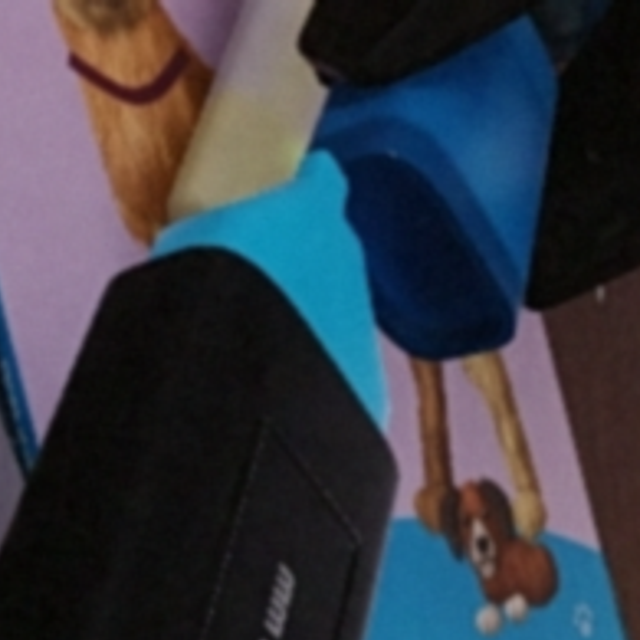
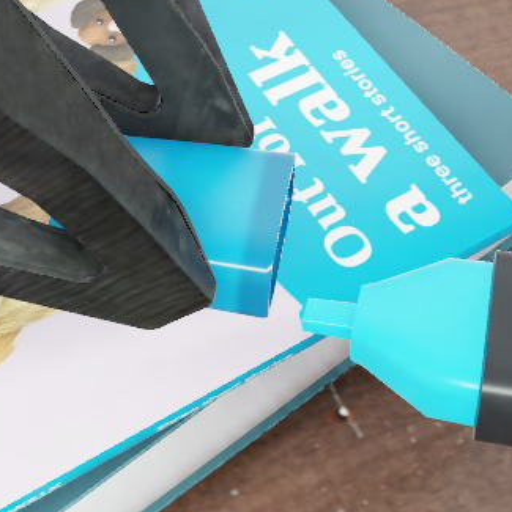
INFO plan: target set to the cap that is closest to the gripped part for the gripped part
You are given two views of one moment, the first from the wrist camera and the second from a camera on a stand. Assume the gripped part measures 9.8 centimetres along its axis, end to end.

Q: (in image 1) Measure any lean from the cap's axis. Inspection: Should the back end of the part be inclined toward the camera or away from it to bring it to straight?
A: The back end should be inclined 6° away from the camera.

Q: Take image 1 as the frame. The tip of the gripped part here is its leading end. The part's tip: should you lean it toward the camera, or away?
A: toward

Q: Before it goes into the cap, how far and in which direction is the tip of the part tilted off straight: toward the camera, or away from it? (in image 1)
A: 6° away from the camera

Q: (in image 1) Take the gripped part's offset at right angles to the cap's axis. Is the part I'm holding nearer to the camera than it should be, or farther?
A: It's nearer than it should be.

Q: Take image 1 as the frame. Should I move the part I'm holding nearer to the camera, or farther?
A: I should move it farther.

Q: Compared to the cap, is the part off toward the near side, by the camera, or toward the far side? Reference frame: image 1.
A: Toward the near side, 14.1 mm.

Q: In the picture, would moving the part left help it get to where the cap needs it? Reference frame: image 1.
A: No

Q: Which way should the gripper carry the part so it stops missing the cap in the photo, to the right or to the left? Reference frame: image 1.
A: It should carry it to the right.
